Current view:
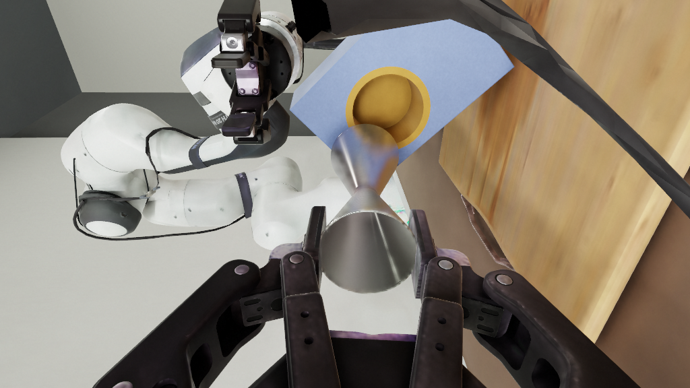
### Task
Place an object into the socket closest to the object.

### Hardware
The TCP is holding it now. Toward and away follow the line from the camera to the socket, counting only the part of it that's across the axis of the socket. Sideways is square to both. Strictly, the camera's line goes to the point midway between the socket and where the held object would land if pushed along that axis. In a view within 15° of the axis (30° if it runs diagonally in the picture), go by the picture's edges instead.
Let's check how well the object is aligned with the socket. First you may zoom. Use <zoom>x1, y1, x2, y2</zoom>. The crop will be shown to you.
<zoom>210, 30, 480, 300</zoom>
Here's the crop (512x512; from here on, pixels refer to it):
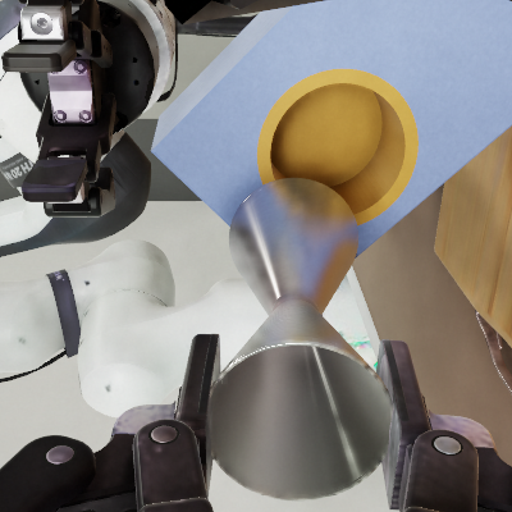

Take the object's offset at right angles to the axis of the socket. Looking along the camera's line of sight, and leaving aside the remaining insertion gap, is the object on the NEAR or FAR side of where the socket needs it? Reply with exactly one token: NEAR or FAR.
FAR

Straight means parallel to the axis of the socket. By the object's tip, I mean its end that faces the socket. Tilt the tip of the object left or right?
Left

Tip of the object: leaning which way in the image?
Right

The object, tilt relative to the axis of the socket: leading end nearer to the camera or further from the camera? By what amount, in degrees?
further, 4°
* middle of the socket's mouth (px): (338, 153)
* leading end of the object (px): (293, 240)
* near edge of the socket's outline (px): (311, 90)
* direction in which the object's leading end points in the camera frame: [0.04, -0.44, 0.90]
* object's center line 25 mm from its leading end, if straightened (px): (302, 268)
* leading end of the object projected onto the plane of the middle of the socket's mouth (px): (291, 233)
